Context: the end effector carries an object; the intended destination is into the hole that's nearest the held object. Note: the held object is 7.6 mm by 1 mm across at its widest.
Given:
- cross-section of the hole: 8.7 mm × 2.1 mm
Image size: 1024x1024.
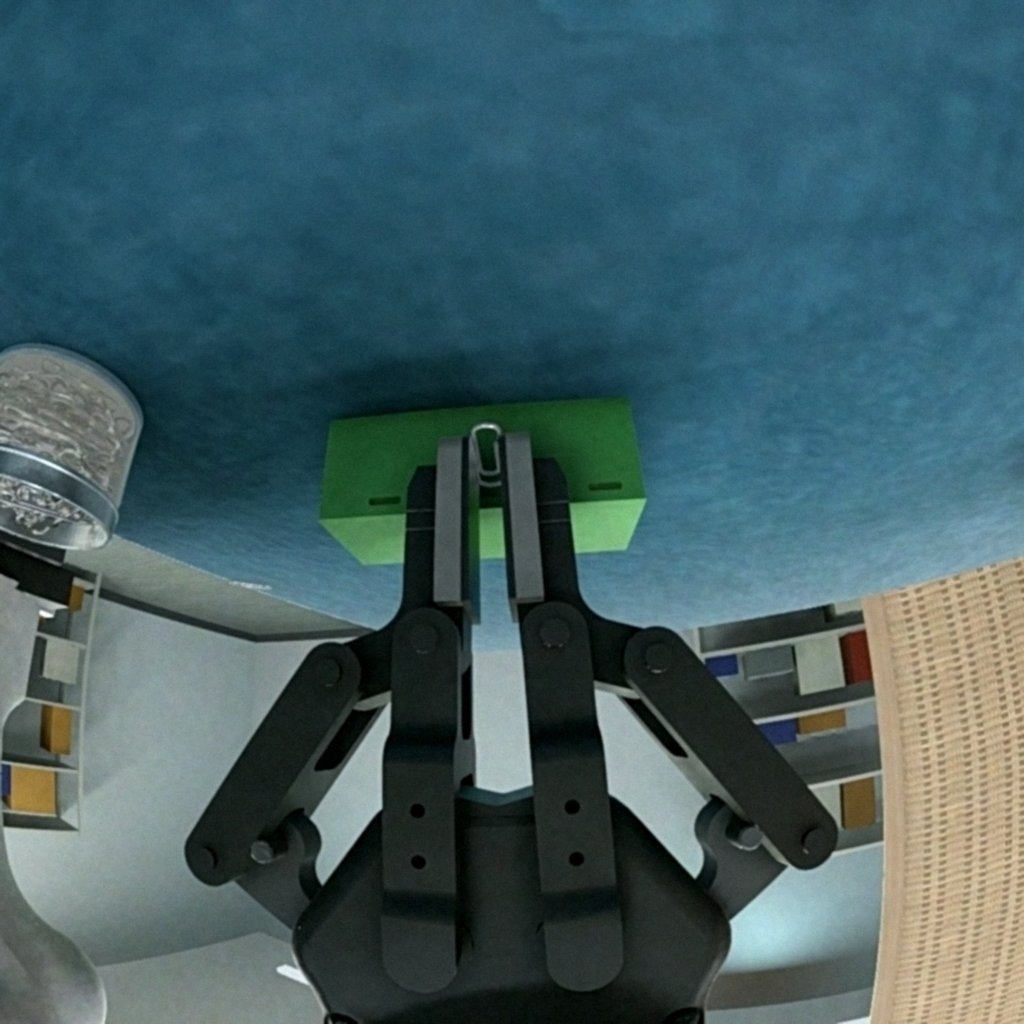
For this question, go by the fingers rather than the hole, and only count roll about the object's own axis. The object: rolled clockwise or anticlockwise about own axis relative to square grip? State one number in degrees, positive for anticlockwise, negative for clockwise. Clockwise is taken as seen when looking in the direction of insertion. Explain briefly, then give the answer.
Across its leading end, its midline runs from [480, 486] to [504, 484]
Square in the fingers, that would run from [480, 486] to [504, 484]
So it's rolled about 0°
Answer: 0

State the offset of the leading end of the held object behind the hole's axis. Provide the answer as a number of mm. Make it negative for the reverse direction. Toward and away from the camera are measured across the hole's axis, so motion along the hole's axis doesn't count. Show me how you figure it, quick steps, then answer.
Leading end at [492, 485], hole at [493, 493]
Gap along the axis ≈ 0.2 mm
Pushed straight in, it lands at [492, 485]
Its miss has a component of 7.7 px away from the viewer
Scale that way ≈ 3.51 px/mm
Offset = 7.7 / 3.51 = 2.2 mm
Answer: 2.2

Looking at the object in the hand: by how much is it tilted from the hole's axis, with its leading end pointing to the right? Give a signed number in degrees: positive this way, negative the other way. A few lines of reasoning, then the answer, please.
Leading end at [492, 485]
20 mm back along its center line: [485, 445]
If it were straight, that would be at [483, 445]
The difference has a component of 2.0 px to the right
At about 4.5 px/mm, that's 2.0 / 4.5 = 0.4 mm
Its back end leans asin(0.4 / 20) = 1° that way, so its leading end points to the left
Answer: -1
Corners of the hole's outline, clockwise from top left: [476, 490], [510, 488], [510, 496], [476, 498]
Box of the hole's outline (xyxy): [476, 488, 510, 498]
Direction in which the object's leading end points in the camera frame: [0.04, 0.40, 0.92]
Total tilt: 1°
